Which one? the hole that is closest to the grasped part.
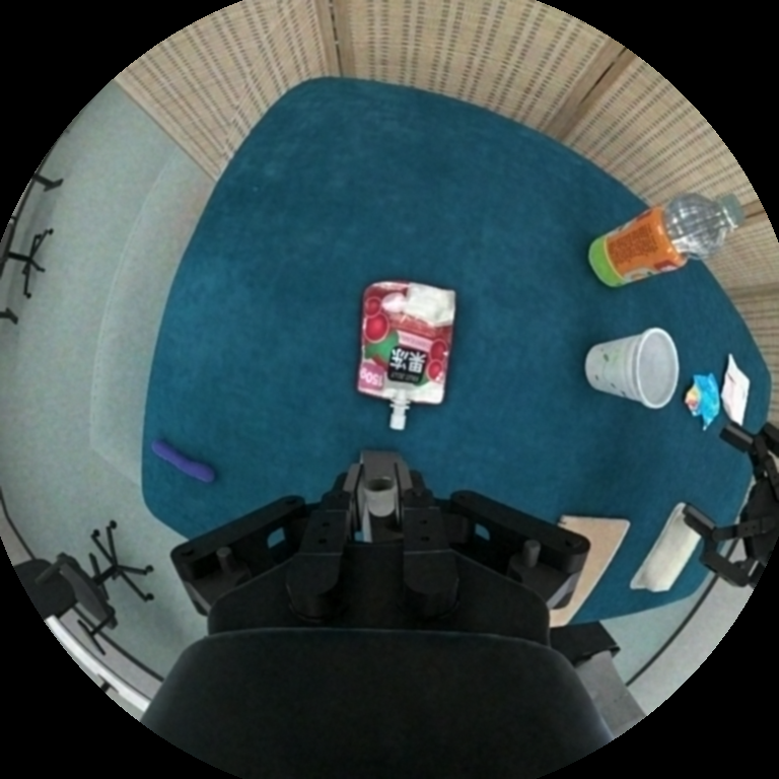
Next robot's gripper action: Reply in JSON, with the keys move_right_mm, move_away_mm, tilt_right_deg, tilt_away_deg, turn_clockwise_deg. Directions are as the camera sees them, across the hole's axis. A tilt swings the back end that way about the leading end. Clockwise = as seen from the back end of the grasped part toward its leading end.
{"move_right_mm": 11.4, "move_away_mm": -4.1, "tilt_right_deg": 8, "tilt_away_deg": 6, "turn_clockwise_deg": 0}
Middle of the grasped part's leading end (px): (381, 510)
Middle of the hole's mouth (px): (401, 523)
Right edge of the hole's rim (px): (420, 524)
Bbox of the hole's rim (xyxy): [382, 513, 419, 533]
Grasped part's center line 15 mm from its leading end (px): (380, 487)
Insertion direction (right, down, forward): [-0.09, 0.99, 0.08]
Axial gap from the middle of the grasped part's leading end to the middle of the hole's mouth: 5 mm
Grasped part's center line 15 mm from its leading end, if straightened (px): (384, 486)
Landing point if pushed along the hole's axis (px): (381, 517)
